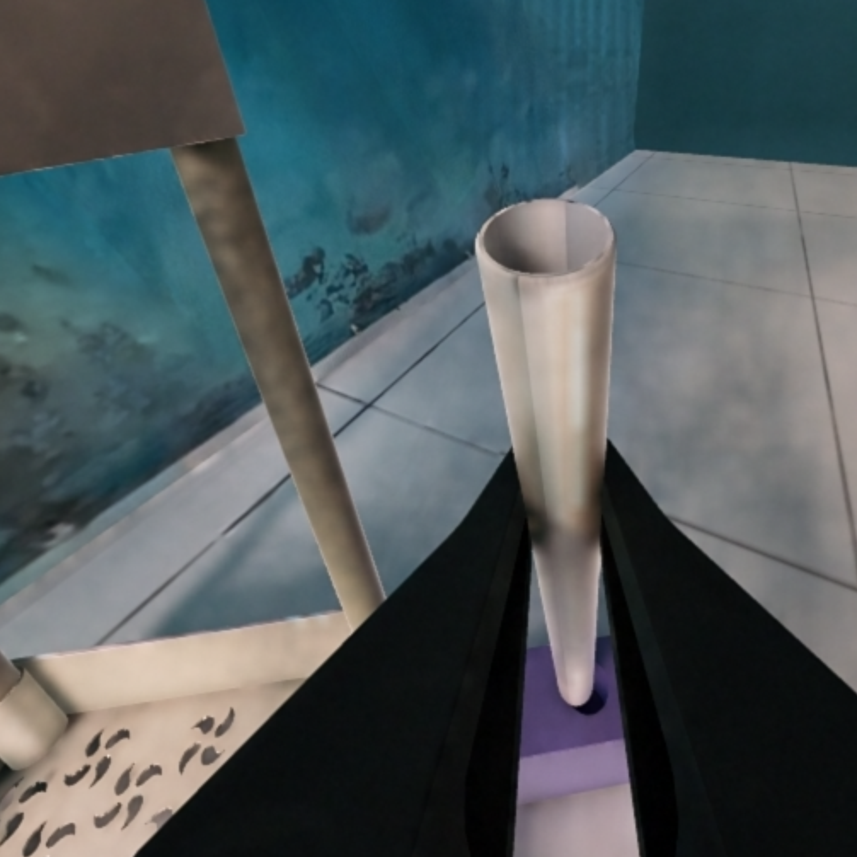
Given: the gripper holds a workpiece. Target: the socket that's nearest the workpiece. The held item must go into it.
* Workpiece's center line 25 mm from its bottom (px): [574, 669]
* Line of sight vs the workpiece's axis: 8 deg
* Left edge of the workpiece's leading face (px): [558, 678]
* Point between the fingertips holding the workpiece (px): [562, 460]
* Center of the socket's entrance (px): [586, 685]
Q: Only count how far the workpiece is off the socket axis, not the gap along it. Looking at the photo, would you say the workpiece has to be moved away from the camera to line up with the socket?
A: Yes
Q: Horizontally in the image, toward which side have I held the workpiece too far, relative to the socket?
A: The left.
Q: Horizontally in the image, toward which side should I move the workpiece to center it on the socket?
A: The right.
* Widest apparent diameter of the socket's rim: 57 px
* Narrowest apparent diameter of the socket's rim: 44 px
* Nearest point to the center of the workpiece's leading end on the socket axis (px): [587, 679]
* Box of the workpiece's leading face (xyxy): [558, 658, 592, 705]
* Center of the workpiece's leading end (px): [575, 681]
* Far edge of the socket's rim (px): [587, 658]
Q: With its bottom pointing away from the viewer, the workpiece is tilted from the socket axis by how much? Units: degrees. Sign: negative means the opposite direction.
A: 14
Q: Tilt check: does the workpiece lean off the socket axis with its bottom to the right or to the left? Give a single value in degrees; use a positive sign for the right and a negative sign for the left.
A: 1
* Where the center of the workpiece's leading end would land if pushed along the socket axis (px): [575, 687]
